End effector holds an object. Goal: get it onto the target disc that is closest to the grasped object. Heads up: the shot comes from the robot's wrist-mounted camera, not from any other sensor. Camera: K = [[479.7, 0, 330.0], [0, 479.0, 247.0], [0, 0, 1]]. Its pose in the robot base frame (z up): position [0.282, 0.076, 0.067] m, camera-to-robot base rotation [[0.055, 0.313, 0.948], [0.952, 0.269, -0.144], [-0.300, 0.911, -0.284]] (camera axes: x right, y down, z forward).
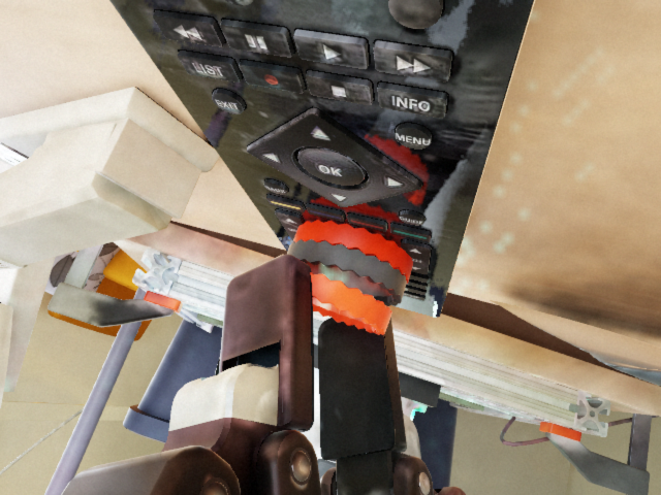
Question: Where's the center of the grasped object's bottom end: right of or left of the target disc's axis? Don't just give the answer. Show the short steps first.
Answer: Leading end at (332, 287), target disc at (340, 285)
Gap along the axis ≈ 2.3 mm
Pushed straight on, it lands at (334, 279)
Its miss has a component of 7.7 px left
Scale that way ≈ 3.8 px/mm
Offset = 7.7 / 3.8 = 2.0 mm
=> Left
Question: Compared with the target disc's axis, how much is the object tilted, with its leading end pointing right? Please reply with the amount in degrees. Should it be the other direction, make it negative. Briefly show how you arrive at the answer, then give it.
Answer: Leading end at (332, 287)
10 mm back along its center line: (317, 324)
If it were straight, that would be at (320, 325)
The difference has a component of 2.8 px left
At about 3.97 px/mm, that's 2.8 / 3.97 = 0.7 mm
Its tail end leans asin(0.7 / 10) = 4° that way, so its leading end points right
=> 4
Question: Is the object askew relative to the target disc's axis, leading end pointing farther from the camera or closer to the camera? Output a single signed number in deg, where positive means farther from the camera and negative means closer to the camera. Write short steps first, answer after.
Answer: If it were straight, the object would be seen about 78° from end-on
It's seen about 82° from end-on
Its tail end leans 82 - 78 = 4° farther from the camera, so its leading end points closer to the camera
=> -4
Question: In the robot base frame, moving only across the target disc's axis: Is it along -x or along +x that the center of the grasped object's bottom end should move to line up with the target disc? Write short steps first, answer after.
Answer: Move right ≈ 2.0 mm, along [0.11, 0.99, 0.00]
Move farther from the camera ≈ 5.0 mm, along [0.99, -0.11, 0.00]
x: 2.0 × 0.11 + 5.0 × 0.99 = 5.2 mm
=> +x
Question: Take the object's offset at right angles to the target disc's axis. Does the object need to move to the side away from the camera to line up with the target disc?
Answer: Yes
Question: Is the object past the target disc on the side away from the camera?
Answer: No
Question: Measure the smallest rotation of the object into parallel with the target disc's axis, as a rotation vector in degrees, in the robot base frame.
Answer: [-4, -4, 0]
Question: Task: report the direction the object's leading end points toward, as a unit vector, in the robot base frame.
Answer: [-0.06, 0.08, -0.99]
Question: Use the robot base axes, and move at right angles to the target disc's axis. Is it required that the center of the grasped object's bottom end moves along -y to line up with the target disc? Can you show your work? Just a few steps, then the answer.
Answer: Move right ≈ 2.0 mm, along [0.11, 0.99, 0.00]
Move farther from the camera ≈ 5.0 mm, along [0.99, -0.11, 0.00]
y: 2.0 × 0.99 + 5.0 × -0.11 = 1.4 mm
=> No
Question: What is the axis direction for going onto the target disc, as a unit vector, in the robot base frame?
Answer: [0.00, 0.00, -1.00]
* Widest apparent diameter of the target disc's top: 122 px
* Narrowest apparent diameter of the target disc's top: 27 px
